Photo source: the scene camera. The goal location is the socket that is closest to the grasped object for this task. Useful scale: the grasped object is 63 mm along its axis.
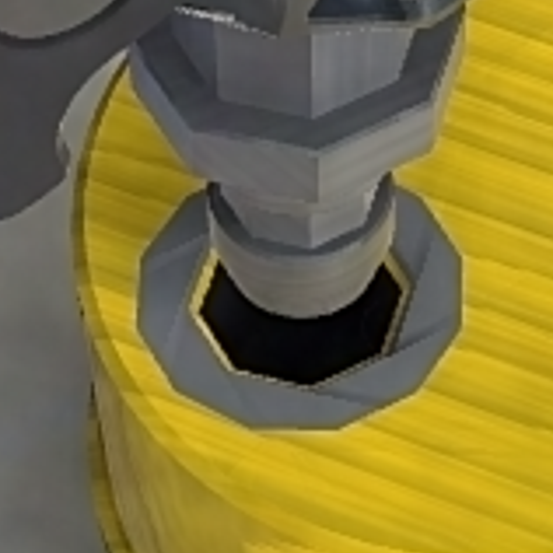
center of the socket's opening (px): (299, 293)

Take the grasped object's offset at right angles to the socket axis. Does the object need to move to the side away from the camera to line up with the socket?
Yes

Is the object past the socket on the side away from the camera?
No

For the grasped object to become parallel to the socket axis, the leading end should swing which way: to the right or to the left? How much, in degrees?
2° right

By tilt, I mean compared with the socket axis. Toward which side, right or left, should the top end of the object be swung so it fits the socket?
left
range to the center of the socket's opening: 24.1 cm
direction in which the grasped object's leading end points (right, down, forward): [0.01, 0.51, 0.86]
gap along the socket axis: 6 mm
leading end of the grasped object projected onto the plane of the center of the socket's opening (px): (306, 314)
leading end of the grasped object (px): (302, 260)
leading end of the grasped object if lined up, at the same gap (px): (295, 239)
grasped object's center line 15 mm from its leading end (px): (299, 116)
